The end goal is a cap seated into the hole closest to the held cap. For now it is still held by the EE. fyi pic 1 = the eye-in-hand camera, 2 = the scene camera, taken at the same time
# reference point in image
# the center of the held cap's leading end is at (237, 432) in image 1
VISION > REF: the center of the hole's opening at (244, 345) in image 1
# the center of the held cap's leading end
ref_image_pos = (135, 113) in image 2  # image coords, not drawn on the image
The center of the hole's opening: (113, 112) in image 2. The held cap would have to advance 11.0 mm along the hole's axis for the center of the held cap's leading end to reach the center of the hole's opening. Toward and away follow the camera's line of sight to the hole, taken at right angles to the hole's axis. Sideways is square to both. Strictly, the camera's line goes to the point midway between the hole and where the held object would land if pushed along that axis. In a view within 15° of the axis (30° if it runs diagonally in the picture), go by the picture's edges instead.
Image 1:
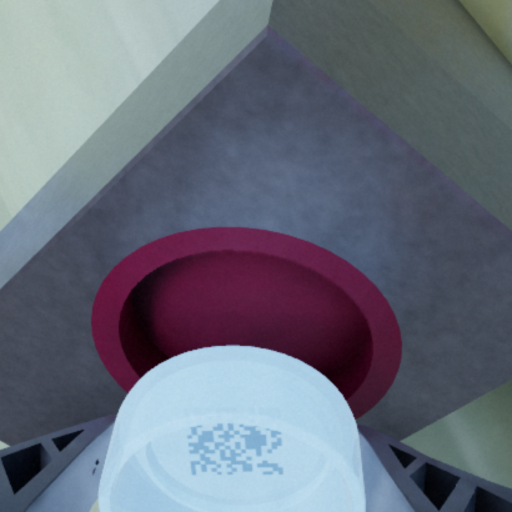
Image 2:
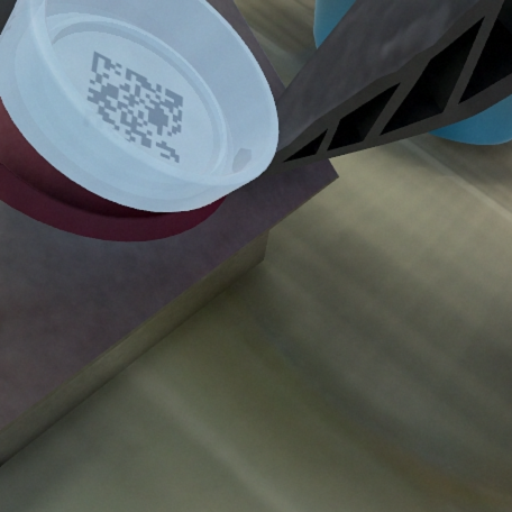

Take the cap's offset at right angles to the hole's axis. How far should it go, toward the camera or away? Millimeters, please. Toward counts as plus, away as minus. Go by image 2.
-4 mm

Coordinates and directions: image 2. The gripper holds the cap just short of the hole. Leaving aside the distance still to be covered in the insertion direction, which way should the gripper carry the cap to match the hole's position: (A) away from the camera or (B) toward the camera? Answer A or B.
A

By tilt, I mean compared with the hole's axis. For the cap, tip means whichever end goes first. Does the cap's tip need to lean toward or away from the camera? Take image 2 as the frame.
It needs to lean away from the camera.

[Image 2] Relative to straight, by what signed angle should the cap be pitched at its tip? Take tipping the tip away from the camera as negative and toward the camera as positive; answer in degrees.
-8°
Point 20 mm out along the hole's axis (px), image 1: (225, 470)
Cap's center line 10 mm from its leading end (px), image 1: (232, 494)
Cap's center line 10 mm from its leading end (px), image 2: (172, 81)
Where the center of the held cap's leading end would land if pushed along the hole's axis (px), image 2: (108, 138)
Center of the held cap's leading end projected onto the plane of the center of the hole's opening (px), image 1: (246, 368)
